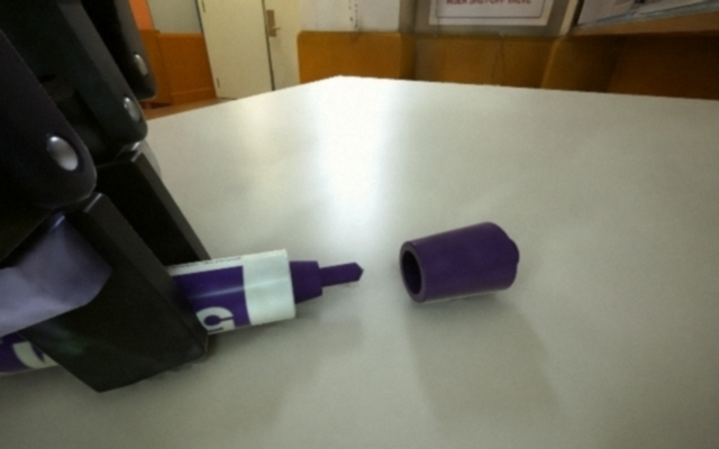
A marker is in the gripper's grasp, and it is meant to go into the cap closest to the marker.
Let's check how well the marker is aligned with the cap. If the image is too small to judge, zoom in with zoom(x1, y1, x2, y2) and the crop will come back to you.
zoom(230, 150, 460, 380)
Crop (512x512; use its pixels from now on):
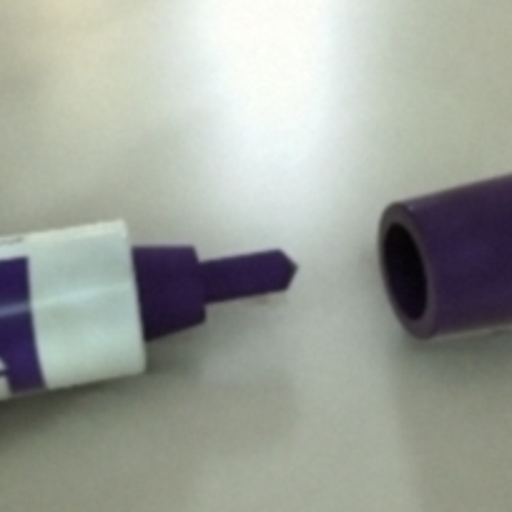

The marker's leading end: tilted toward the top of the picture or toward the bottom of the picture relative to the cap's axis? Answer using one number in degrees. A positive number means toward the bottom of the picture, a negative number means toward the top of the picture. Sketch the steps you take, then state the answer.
Leading end at x=298, y=266
30 mm back along its center line: x=32, y=311
If it were straight, that would be at x=33, y=317
The difference has a component of 6.1 px toward the top of the picture
At about 9.35 px/mm, that's 6.1 / 9.35 = 0.7 mm
Its rear end leans asin(0.7 / 30) = 1° that way, so its leading end points toward the bottom of the picture
So: 1

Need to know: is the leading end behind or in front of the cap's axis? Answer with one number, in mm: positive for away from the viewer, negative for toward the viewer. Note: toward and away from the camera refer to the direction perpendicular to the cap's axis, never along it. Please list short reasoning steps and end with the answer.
Leading end at x=298, y=266, cap at x=404, y=271
Gap along the axis ≈ 10.4 mm
Pushed straight in, it lands at x=380, y=250
Its miss has a component of 18.8 px away from the viewer
Scale that way ≈ 3.11 px/mm
Offset = 18.8 / 3.11 = 6.0 mm
So: 6.0

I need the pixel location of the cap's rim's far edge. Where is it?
x=386, y=274

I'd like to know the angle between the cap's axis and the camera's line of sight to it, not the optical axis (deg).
68 degrees

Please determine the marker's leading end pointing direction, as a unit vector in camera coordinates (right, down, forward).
[0.96, -0.13, 0.25]
